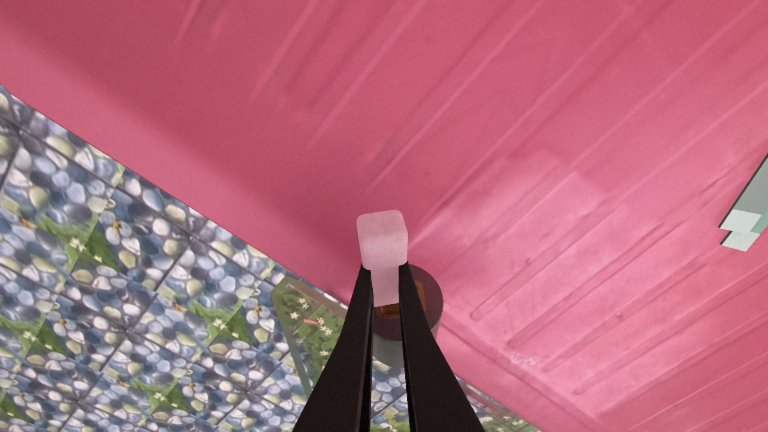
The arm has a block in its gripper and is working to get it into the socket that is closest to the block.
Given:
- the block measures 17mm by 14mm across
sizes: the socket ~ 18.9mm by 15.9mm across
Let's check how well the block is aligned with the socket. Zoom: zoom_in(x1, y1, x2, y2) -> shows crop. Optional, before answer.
zoom_in(320, 180, 490, 350)
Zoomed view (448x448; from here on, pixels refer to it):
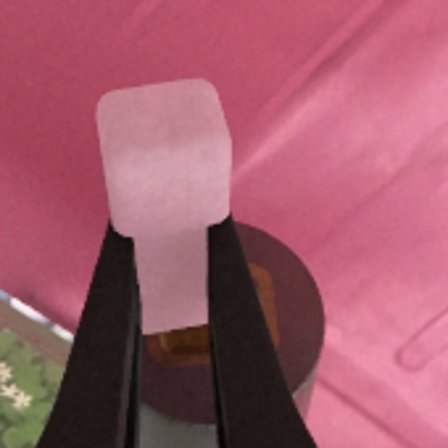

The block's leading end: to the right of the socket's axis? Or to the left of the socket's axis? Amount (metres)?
0.0068 m left

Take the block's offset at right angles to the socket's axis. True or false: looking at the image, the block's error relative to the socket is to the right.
False
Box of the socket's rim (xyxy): [158, 272, 267, 355]
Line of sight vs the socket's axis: 27.5°
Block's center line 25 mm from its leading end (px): (167, 219)

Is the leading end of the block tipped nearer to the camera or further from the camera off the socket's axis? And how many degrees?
0.4° further
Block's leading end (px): (172, 298)

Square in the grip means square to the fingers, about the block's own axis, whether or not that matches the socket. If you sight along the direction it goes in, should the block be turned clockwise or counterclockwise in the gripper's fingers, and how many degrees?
Clockwise, 9.3 degrees

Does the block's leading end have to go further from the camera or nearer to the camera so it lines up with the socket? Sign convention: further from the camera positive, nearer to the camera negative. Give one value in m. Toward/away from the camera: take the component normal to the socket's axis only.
0.0006
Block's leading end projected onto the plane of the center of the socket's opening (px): (173, 316)

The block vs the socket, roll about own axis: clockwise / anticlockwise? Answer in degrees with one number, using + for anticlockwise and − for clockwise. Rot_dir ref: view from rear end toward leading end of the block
9.0

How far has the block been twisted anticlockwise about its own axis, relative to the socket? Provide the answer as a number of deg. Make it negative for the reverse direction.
9.0
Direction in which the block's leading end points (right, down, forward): [0.03, 0.67, 0.74]
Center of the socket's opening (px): (210, 312)
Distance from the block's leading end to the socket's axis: 0.0068 m
